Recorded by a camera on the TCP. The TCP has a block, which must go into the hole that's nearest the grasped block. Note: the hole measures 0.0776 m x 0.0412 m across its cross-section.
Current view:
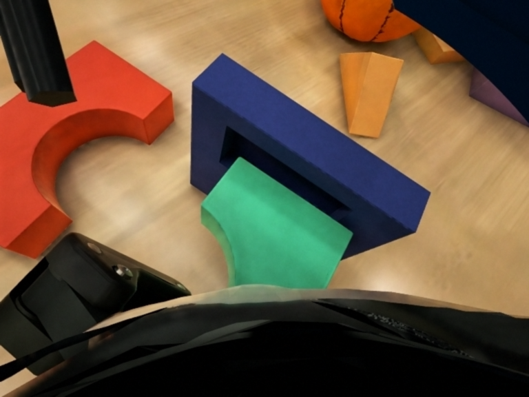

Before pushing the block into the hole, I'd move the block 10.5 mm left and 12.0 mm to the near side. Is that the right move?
No. Swing the block's back end 3 deg to the near side, pivoting on its leading end. Then make that move, and slide it straight in.
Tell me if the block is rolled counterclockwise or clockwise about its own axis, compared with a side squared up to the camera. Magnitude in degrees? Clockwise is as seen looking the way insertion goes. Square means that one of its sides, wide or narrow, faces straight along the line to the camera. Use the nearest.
clockwise, 4 deg
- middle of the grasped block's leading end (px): (287,203)
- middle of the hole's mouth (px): (279,183)
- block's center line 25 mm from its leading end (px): (265,237)
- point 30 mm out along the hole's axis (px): (251,225)
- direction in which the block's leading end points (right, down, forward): [0.53, -0.76, 0.38]
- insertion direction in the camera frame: [0.51, -0.75, 0.42]
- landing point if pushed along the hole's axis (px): (289,201)
